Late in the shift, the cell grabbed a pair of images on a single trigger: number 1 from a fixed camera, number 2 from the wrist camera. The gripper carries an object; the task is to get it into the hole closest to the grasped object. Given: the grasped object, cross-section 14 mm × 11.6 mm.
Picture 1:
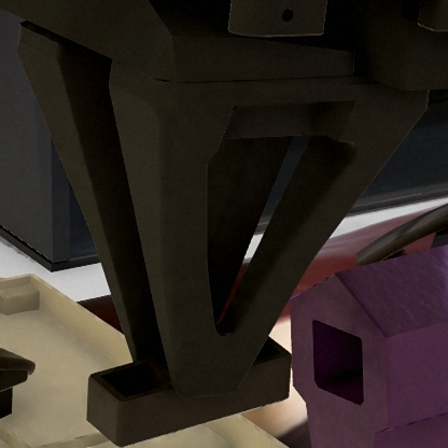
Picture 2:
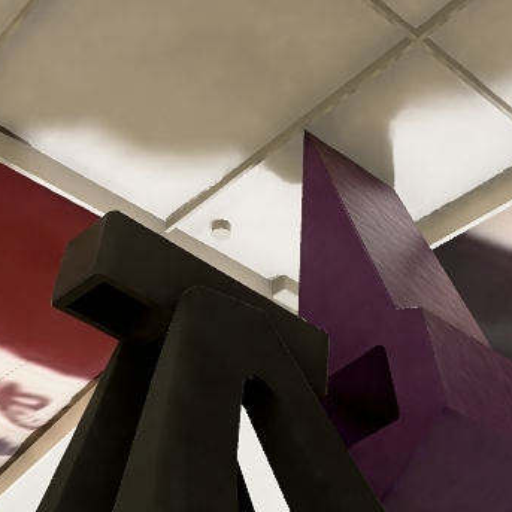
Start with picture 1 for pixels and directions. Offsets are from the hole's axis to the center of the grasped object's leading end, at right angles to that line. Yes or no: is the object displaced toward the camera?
No

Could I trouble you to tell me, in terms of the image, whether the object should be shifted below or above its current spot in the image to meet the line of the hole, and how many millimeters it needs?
Below, 3.2 mm

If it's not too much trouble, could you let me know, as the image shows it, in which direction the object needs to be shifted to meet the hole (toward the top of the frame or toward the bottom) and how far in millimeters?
Toward the bottom of the frame, 3.2 mm

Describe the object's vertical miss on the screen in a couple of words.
Too far up

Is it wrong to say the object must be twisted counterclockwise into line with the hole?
No

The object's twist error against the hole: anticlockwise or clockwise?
The twist error is clockwise.

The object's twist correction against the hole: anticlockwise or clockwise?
The twist correction is anticlockwise.

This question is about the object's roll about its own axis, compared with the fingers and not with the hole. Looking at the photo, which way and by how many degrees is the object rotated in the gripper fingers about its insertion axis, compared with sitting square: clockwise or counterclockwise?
clockwise, 8°

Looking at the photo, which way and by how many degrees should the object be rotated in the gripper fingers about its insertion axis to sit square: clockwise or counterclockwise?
counterclockwise, 8°
